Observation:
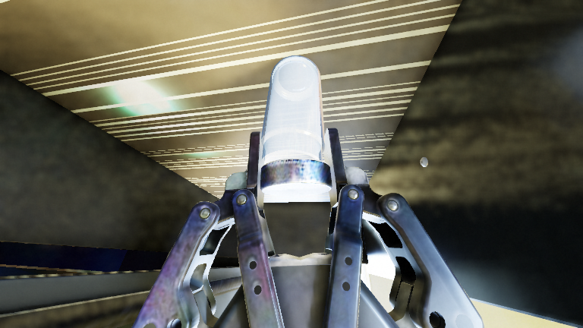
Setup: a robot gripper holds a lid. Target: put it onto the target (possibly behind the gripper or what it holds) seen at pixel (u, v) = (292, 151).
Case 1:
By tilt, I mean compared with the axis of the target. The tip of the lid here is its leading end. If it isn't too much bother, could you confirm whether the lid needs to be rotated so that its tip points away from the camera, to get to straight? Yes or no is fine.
Yes
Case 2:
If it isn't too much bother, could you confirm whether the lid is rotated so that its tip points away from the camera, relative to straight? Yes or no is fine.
No
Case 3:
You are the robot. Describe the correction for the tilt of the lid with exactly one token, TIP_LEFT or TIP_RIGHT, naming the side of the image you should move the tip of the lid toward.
TIP_RIGHT
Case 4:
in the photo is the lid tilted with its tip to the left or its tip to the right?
left
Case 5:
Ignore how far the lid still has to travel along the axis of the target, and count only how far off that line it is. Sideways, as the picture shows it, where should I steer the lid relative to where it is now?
Further left
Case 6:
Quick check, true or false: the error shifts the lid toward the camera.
False
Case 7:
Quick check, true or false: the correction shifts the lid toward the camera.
True
